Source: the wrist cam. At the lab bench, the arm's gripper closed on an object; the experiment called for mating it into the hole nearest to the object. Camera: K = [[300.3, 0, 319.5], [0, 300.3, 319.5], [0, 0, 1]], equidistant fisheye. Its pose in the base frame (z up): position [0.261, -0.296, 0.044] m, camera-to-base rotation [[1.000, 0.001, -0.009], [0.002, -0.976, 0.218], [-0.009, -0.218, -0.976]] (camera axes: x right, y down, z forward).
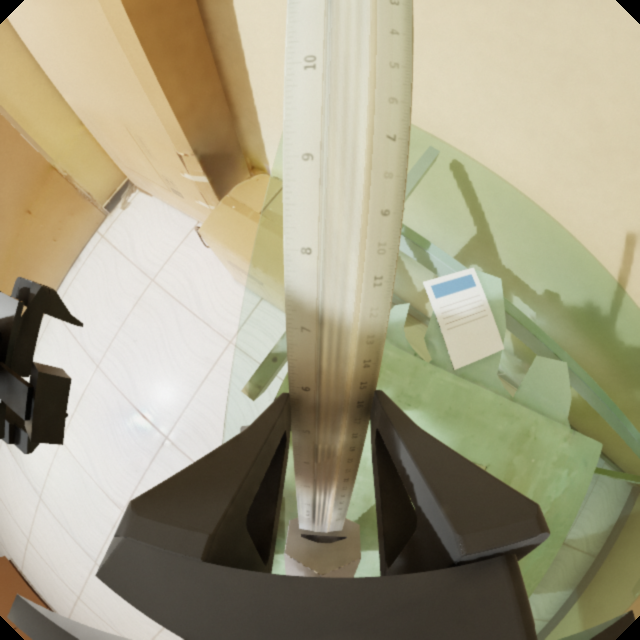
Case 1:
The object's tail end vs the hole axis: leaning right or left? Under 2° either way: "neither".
neither
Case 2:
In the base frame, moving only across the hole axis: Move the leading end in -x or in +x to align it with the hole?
+x
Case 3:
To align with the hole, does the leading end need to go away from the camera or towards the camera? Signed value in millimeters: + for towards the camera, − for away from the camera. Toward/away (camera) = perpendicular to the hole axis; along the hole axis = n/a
-0.5
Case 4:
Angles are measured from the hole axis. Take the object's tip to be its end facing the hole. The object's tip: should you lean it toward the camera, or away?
toward
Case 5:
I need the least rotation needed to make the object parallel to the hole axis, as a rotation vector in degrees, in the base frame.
[-12, 1, -1]
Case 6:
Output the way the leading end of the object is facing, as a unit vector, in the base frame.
[-0.03, -0.72, -0.69]
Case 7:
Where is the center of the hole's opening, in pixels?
(323,539)
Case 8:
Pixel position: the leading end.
(320,530)
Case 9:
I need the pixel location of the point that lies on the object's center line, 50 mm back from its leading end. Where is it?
(322,505)
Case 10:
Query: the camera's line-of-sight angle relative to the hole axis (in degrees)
30°
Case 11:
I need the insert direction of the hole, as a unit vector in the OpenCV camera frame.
[-0.05, 0.95, 0.32]
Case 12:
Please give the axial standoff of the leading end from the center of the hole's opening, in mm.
14.7 mm
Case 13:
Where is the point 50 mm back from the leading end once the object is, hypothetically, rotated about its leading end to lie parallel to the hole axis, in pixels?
(325,491)
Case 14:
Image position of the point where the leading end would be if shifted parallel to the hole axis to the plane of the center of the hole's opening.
(319,539)
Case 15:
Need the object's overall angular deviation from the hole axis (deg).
12°
